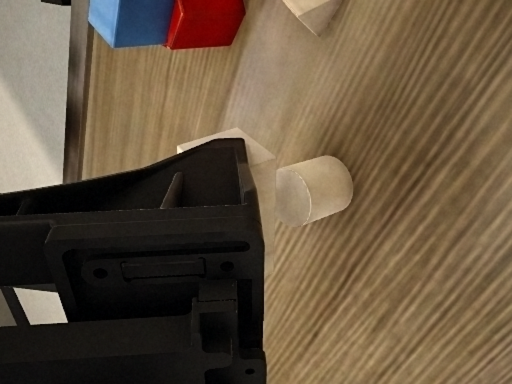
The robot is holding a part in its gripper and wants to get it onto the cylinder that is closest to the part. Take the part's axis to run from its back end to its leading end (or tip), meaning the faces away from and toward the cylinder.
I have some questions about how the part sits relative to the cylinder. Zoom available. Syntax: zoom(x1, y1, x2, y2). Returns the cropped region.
zoom(130, 110, 390, 370)
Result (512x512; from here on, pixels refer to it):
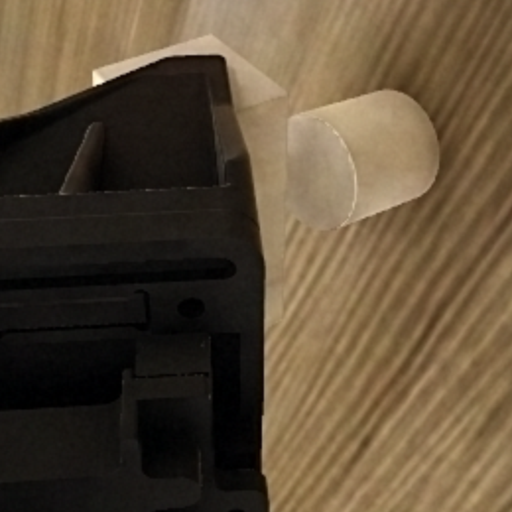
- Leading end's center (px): [248, 182]
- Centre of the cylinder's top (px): [310, 173]
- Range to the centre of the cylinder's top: 22.8 cm
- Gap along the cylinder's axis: 20.1 mm
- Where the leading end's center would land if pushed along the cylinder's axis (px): [313, 160]

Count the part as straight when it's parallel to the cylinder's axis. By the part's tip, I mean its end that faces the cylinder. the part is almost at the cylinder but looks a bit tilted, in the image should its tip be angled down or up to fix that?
its tip should be angled down.

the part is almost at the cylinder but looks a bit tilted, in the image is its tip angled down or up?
its tip is angled up.

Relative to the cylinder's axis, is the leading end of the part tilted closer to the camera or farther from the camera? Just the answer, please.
Closer

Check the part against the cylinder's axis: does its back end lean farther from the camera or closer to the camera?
Farther

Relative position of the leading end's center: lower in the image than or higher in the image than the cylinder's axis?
Higher

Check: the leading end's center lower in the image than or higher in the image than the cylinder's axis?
Higher

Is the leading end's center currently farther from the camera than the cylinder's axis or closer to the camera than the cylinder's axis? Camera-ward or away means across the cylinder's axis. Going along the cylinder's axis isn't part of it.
Closer

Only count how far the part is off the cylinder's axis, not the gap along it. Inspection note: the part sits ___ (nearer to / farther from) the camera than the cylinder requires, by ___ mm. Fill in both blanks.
Nearer to, 2.2 mm
